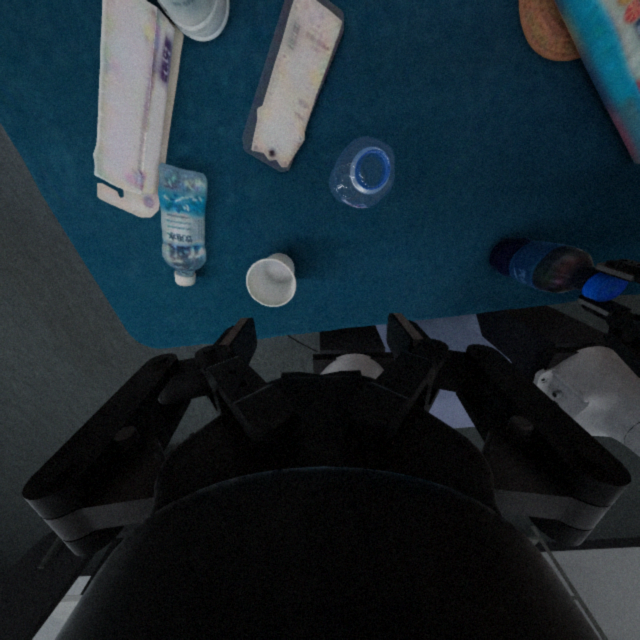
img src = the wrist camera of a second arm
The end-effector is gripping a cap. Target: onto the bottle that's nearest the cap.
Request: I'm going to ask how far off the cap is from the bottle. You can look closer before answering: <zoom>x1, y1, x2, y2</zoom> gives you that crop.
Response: <zoom>530, 240, 630, 340</zoom>
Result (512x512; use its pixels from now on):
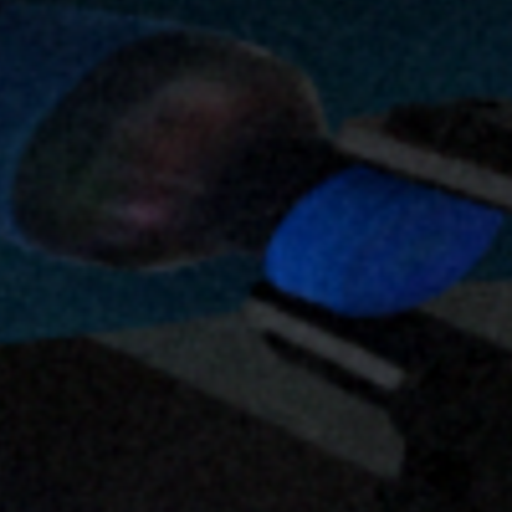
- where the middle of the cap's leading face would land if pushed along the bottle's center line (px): (336, 219)
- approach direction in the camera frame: [-0.01, -0.47, 0.88]
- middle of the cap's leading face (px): (351, 224)
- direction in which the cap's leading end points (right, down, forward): [-0.03, -0.54, 0.84]
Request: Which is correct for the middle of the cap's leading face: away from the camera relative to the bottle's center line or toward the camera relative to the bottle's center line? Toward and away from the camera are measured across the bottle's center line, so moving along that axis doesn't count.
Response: away
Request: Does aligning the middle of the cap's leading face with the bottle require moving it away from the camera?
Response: no
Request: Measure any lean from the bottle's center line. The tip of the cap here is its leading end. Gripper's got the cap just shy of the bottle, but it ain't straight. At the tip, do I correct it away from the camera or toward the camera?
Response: Away
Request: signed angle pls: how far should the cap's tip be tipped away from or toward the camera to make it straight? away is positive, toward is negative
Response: +3°
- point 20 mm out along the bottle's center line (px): (429, 242)
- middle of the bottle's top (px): (330, 211)
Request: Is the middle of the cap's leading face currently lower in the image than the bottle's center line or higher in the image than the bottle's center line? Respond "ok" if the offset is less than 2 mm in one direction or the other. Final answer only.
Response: ok
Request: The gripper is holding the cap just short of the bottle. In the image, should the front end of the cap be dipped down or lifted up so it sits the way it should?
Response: down
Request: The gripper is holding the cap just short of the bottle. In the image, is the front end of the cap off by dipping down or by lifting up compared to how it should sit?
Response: up
